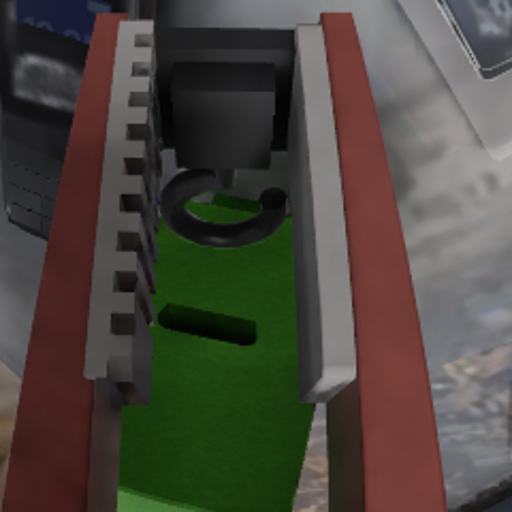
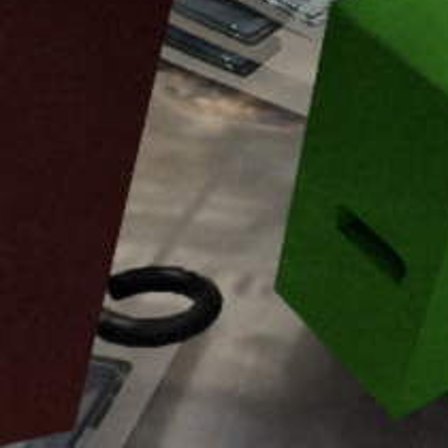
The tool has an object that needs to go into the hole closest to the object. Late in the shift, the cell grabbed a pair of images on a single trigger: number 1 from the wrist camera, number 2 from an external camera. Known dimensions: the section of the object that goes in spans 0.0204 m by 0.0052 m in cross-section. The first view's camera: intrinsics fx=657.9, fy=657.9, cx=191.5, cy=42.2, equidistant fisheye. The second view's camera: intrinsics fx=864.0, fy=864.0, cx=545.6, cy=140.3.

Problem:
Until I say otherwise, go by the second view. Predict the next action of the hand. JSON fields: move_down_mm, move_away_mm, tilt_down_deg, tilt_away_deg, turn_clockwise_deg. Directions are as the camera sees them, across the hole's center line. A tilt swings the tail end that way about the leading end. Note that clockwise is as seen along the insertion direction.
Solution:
{"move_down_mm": 1.7, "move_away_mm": -2.7, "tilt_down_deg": 2, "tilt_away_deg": 0, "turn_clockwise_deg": 13}

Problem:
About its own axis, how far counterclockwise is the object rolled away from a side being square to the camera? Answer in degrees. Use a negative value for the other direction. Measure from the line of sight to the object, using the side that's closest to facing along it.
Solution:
-34

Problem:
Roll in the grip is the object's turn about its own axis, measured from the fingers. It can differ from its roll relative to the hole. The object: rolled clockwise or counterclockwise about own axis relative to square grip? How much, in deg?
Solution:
2 deg clockwise
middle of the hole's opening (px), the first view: [208, 324]
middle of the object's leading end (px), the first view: [222, 243]
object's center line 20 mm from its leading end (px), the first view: [223, 168]
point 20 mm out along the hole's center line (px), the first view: [205, 273]
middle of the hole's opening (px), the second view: [369, 243]
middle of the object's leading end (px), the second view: [215, 286]
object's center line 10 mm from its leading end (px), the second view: [154, 304]
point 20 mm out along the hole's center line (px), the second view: [275, 276]
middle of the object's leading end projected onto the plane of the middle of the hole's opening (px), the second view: [358, 237]
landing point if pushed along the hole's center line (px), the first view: [224, 324]

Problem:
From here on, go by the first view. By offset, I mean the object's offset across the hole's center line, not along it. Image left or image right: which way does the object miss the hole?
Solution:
Image right
